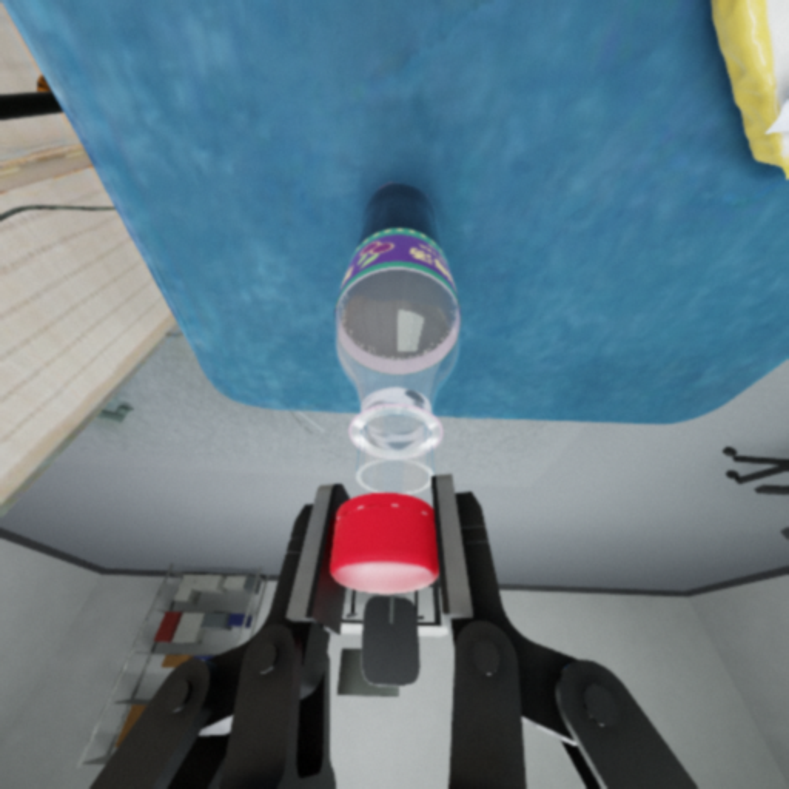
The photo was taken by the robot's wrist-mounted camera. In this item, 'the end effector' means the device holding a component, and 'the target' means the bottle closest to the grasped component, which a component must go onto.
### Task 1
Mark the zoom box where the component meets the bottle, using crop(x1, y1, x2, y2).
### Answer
crop(290, 420, 490, 620)
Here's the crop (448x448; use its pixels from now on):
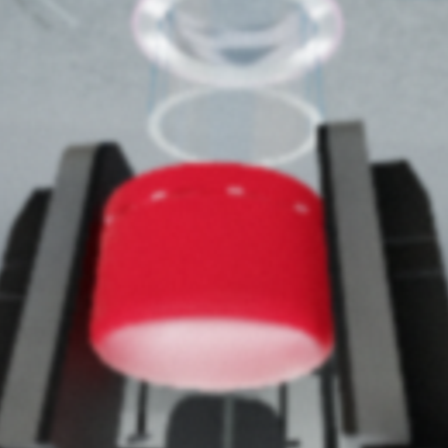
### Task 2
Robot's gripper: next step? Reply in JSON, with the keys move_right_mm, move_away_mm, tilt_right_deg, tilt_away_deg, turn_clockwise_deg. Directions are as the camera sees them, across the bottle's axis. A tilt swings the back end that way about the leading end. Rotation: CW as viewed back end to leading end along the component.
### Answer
{"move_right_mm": 2.4, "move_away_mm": -6.7, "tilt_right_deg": -1, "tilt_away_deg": 5, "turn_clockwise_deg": 0}
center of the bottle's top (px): (235, 130)
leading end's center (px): (216, 218)
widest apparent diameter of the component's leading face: 222 px
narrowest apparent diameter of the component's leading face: 103 px
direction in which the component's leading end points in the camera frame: [0.01, -0.68, 0.74]
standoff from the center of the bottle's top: 9.8 mm
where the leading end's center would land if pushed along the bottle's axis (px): (218, 151)
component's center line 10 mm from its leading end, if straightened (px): (213, 297)
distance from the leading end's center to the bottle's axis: 7.1 mm
